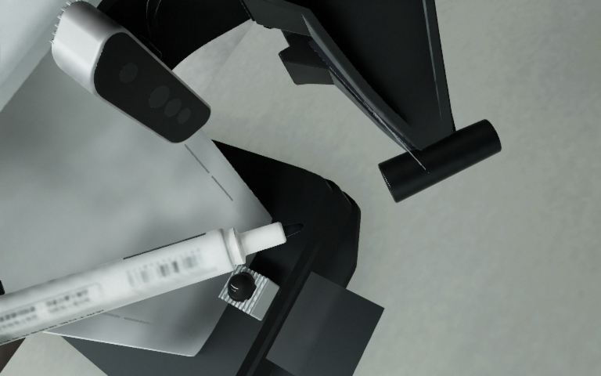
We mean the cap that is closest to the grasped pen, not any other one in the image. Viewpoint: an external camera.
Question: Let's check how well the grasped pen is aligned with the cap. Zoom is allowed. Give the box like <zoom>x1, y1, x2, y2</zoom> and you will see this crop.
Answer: <zoom>250, 120, 470, 340</zoom>
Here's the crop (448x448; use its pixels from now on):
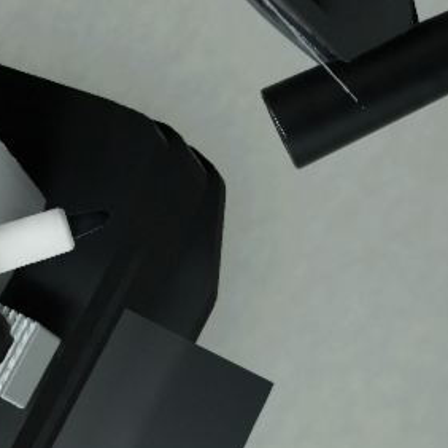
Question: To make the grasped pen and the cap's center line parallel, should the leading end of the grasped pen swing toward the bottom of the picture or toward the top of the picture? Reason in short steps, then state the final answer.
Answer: Leading end at (110, 214)
10 mm back along its center line: (52, 232)
If it were straight, that would be at (57, 239)
The difference has a component of 8.0 px toward the top of the picture
At about 5.99 px/mm, that's 8.0 / 5.99 = 1.3 mm
Its rear end leans asin(1.3 / 10) = 7° that way, so its leading end points toward the bottom of the picture
Answer: up
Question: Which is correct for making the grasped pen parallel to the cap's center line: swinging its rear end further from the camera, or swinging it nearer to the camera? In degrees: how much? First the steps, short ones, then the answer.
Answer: If it were straight, the grasped pen would be seen about 99° from end-on
It's seen about 87° from end-on
Its rear end leans 99 - 87 = 12° nearer to the camera, so its leading end points further from the camera
Answer: further, 12°
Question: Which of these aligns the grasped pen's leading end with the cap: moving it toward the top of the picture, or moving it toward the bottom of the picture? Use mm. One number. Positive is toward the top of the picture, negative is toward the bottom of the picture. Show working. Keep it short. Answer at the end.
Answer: Leading end at (110, 214), cap at (278, 130)
Gap along the axis ≈ 31.1 mm
Pushed straight in, it lands at (280, 135)
Its miss has a component of 5.3 px toward the bottom of the picture
Scale that way ≈ 6.18 px/mm
Offset = 5.3 / 6.18 = 0.9 mm
Answer: 0.9
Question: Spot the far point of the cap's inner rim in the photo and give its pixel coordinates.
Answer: (277, 130)
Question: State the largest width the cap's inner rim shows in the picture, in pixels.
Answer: 73 px
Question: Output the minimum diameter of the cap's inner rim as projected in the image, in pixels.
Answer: 2 px
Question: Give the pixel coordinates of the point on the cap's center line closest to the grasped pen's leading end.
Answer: (106, 210)
